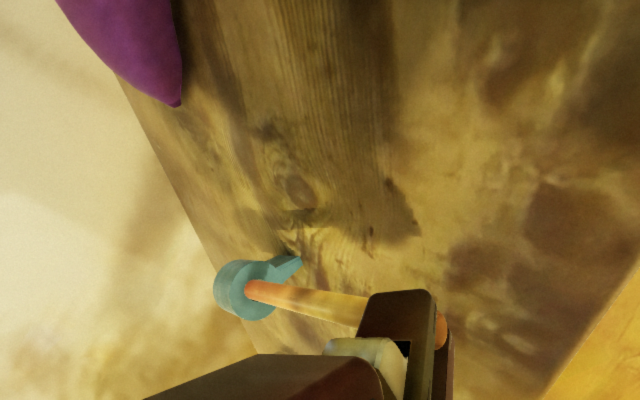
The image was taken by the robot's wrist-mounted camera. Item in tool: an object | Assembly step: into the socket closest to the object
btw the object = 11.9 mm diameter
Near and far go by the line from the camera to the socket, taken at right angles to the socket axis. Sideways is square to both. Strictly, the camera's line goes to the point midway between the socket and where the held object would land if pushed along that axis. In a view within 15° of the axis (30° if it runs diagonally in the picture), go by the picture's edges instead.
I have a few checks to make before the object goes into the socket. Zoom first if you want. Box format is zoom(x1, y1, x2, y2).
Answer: zoom(200, 240, 300, 340)
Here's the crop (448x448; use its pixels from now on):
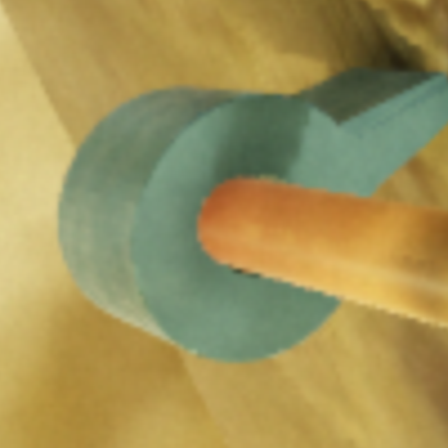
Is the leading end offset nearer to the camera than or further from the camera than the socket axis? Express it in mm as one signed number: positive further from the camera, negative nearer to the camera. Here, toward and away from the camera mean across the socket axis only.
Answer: -4.9
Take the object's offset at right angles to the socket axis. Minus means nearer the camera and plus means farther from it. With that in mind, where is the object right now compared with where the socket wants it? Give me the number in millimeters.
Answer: -4.9 mm
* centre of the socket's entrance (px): (260,225)
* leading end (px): (230,219)
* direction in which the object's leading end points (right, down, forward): [-0.63, 0.14, 0.76]
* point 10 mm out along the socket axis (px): (291,233)
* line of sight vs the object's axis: 27°
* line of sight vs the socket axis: 27°
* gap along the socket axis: 0.1 mm
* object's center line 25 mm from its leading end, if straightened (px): (313,240)
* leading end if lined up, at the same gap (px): (260,225)
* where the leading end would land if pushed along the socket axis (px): (230,218)
